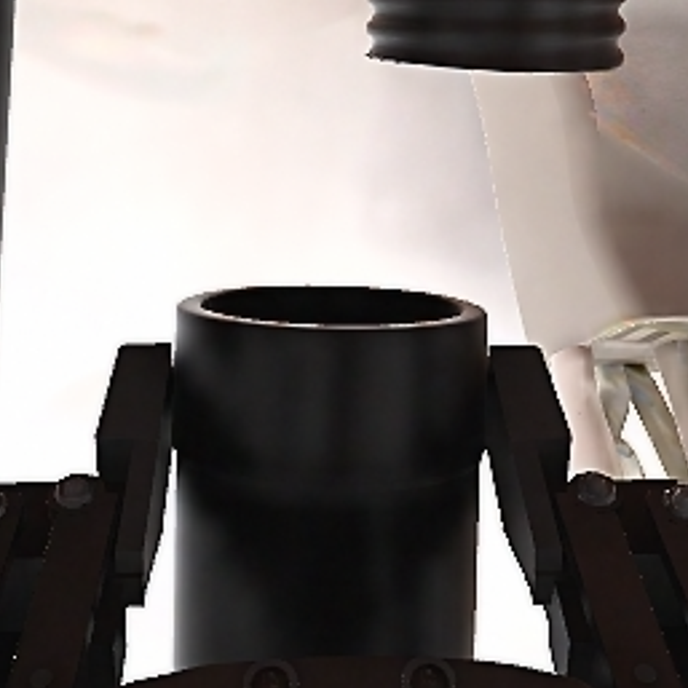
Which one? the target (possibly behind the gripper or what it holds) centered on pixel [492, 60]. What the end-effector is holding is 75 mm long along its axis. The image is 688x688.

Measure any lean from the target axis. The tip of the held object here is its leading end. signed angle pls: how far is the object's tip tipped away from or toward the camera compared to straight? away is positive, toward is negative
+8°
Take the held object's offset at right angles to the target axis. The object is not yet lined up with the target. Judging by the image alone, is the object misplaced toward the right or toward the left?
Toward the left
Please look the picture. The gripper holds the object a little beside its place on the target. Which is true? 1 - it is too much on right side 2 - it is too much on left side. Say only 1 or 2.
2
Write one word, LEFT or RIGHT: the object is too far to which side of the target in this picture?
LEFT
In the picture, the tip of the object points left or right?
left
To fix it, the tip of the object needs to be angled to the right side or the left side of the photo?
It needs to be angled to the right side.
